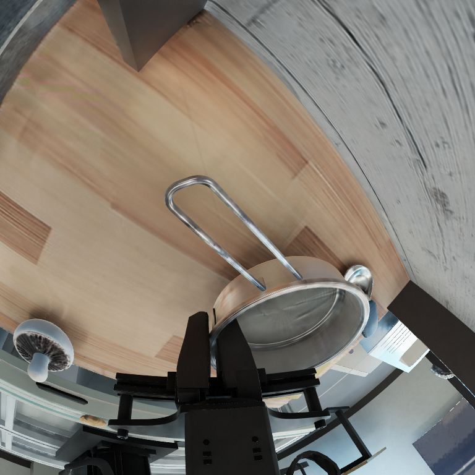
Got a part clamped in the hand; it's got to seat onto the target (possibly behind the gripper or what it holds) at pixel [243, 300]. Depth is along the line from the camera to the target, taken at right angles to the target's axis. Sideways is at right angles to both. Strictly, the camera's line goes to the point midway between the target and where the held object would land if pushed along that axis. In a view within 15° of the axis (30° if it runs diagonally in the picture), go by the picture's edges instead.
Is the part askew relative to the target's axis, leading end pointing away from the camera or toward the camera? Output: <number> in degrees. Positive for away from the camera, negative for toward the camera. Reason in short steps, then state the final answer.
Leading end at (280, 308)
30 mm back along its center line: (293, 346)
If it were straight, that would be at (302, 341)
The difference has a component of 0.6 px away from the camera
At about 0.87 px/mm, that's 0.6 / 0.87 = 0.7 mm
Its rear end leans asin(0.7 / 30) = 1° that way, so its leading end points toward the camera
=> -1

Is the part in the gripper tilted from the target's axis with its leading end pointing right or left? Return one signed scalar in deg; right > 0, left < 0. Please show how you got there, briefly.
Leading end at (280, 308)
30 mm back along its center line: (293, 346)
If it were straight, that would be at (302, 341)
The difference has a component of 10.1 px left
At about 1.78 px/mm, that's 10.1 / 1.78 = 5.7 mm
Its rear end leans asin(5.7 / 30) = 11° that way, so its leading end points right
=> 11
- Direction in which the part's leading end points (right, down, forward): [-0.14, -0.53, 0.84]
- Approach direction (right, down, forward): [-0.30, -0.42, 0.86]
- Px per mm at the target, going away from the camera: 1.0
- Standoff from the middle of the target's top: 22.3 mm
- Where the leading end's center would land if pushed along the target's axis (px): (266, 288)
